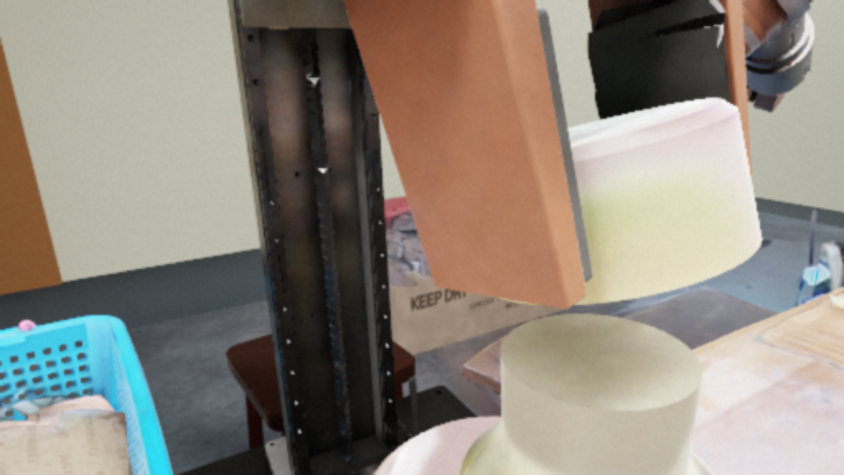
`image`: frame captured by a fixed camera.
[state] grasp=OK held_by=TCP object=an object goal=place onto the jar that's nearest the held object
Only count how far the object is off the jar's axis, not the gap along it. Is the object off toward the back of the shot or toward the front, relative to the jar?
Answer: Toward the front
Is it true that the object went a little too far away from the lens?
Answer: No
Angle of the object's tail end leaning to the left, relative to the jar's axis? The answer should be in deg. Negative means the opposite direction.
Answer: 15
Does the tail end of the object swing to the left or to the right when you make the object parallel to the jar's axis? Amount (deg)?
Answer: right, 15 deg
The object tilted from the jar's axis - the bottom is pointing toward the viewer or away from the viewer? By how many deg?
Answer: 0 deg
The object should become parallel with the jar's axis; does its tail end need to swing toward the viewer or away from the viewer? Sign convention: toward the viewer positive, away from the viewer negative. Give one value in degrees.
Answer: 0
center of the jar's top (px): (596, 353)
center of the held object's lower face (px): (606, 253)
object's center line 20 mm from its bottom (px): (584, 148)
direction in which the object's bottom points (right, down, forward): [0.27, 0.94, 0.19]
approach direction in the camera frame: [0.03, 0.96, 0.29]
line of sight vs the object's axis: 73 deg
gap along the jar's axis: 22 mm
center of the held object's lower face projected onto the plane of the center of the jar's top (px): (598, 358)
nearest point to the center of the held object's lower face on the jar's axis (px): (604, 250)
